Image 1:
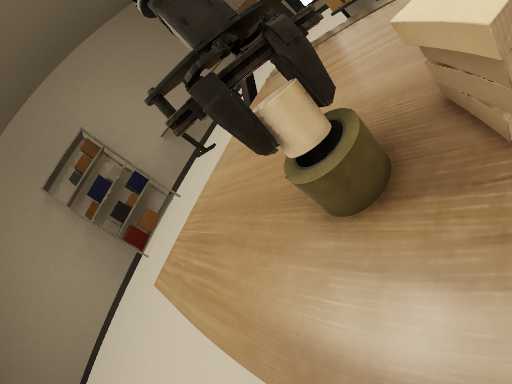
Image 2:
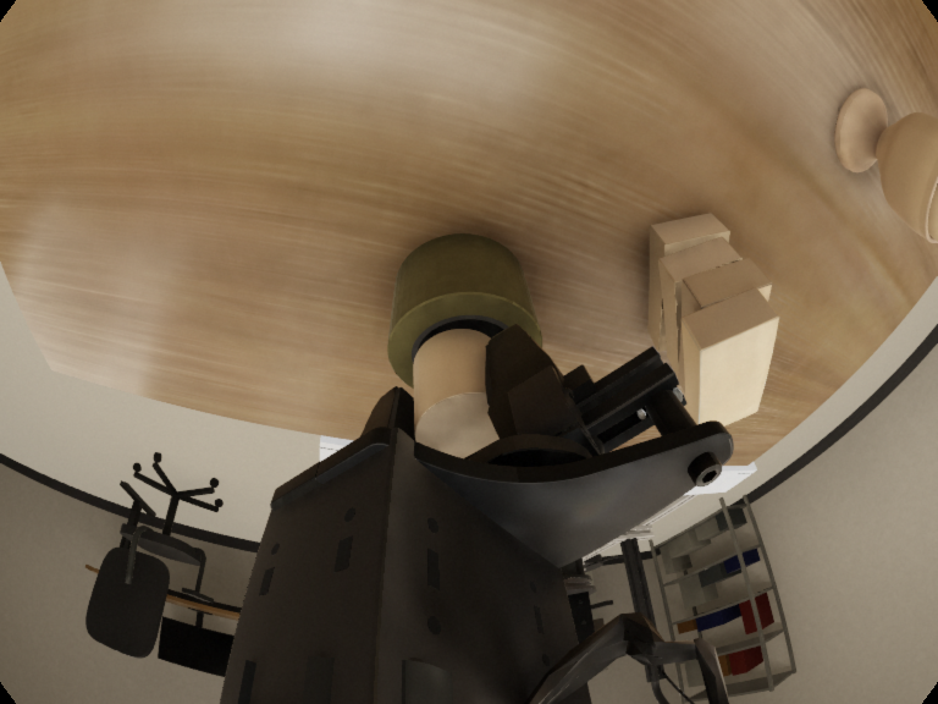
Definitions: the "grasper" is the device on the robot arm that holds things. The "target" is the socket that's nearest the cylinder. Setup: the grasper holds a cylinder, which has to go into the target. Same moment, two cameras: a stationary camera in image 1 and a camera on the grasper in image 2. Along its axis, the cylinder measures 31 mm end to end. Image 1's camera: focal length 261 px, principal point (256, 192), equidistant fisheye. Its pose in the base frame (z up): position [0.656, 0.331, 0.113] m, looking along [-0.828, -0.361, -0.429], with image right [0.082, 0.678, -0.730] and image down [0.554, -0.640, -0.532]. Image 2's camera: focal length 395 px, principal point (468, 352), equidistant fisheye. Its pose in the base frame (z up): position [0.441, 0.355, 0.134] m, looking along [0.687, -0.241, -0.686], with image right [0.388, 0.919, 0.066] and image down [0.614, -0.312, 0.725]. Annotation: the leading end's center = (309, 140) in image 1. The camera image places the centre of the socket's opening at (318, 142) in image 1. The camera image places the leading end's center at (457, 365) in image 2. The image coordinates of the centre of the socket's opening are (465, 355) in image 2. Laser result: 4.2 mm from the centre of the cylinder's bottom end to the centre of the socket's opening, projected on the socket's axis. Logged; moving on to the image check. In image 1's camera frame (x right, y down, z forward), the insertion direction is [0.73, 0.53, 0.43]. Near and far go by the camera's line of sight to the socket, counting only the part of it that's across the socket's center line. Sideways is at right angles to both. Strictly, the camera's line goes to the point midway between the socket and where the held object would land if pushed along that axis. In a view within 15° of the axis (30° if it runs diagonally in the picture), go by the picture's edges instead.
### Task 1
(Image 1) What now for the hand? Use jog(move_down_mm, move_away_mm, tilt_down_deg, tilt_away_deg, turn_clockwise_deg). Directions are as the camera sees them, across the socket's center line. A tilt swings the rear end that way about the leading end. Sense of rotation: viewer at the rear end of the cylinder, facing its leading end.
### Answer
jog(-2.6, -1.3, 8, -9, 0)
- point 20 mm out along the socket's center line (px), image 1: (293, 118)
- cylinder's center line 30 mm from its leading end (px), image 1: (274, 96)
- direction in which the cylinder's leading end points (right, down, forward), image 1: [0.64, 0.69, 0.33]
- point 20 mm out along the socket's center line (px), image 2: (469, 403)
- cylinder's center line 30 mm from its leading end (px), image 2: (468, 431)
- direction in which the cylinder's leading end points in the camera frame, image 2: [-0.12, -0.57, 0.82]
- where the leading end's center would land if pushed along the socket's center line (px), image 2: (457, 355)
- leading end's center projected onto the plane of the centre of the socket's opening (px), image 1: (314, 145)
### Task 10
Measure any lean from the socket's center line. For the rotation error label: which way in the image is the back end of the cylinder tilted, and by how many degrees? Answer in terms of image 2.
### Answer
Right, 3°
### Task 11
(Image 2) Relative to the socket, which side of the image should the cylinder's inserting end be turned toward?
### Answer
Right
